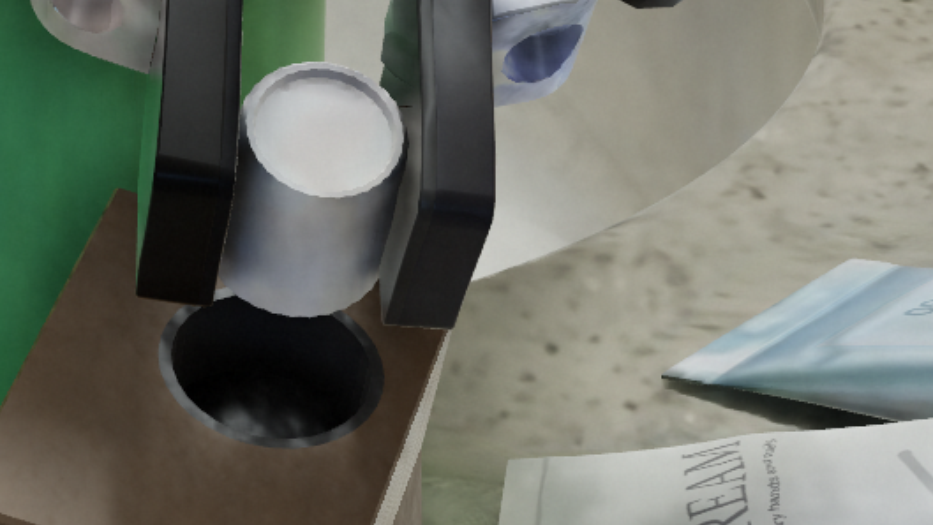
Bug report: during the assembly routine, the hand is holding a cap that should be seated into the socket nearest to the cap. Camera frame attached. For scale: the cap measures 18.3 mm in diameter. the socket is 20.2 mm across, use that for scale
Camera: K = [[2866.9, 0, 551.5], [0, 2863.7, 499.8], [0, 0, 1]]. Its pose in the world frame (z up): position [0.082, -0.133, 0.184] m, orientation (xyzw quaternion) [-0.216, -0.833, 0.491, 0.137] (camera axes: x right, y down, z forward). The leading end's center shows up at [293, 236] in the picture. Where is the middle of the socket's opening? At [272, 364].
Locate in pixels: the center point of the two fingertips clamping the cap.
[309, 261]
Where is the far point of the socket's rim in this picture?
[285, 294]
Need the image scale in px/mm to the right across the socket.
10.0
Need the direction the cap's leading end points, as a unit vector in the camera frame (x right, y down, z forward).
[-0.22, 0.41, 0.88]
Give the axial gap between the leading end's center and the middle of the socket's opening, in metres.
0.018
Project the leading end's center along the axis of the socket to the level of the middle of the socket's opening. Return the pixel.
[268, 365]
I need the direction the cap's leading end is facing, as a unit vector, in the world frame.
[-0.11, -0.60, -0.79]
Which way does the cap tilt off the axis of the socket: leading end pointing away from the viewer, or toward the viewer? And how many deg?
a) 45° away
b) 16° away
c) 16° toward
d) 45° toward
b
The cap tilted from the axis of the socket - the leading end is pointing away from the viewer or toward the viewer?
Away
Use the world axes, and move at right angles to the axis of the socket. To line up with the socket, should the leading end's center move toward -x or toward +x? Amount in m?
0.000 m
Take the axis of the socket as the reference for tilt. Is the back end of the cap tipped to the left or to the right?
right
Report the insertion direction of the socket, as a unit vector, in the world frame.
[0.00, -0.39, -0.92]
